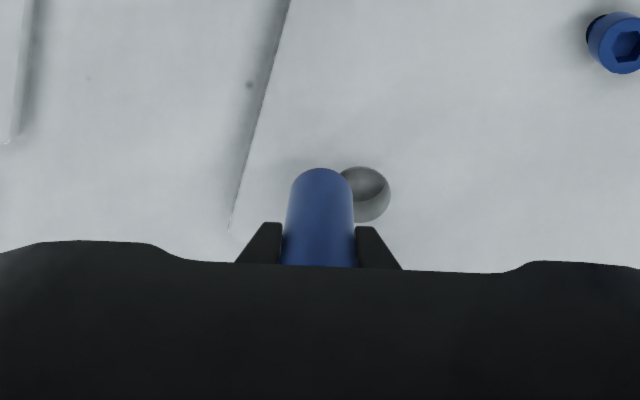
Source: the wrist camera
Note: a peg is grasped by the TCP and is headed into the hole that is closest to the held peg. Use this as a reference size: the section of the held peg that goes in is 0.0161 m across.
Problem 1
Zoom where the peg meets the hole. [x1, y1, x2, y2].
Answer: [170, 60, 440, 330]
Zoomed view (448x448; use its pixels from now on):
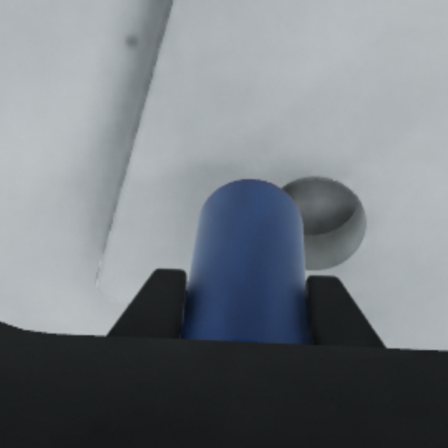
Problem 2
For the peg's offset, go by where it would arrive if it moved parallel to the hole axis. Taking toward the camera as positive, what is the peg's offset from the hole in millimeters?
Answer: 5.5 mm
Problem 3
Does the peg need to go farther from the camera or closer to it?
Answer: Farther from the camera, by 5.5 mm.
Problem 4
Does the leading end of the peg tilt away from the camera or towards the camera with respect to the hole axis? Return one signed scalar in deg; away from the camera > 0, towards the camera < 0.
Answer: 2
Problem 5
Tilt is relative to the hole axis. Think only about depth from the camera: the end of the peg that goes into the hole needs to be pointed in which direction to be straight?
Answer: Toward the camera
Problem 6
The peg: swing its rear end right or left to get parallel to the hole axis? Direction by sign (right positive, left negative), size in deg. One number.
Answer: 0
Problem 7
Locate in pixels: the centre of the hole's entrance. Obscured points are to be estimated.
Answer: x=314, y=224
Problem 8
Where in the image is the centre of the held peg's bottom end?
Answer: x=250, y=226
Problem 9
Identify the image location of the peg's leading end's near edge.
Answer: x=249, y=177
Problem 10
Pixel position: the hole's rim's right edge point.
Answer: x=366, y=224
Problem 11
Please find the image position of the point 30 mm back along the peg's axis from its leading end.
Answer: x=244, y=319
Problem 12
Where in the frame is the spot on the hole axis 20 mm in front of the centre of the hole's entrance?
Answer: x=317, y=281
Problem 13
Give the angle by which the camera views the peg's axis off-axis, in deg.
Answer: 23 degrees
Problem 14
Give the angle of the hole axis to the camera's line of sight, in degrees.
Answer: 25 degrees
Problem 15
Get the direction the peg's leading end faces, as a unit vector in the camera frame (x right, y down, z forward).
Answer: [0.02, -0.40, 0.92]
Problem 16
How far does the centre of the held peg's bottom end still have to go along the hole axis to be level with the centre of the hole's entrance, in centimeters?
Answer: 1.28 cm
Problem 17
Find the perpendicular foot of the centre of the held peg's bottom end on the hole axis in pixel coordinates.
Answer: x=316, y=259
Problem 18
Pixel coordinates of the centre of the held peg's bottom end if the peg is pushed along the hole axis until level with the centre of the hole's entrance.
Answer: x=252, y=193
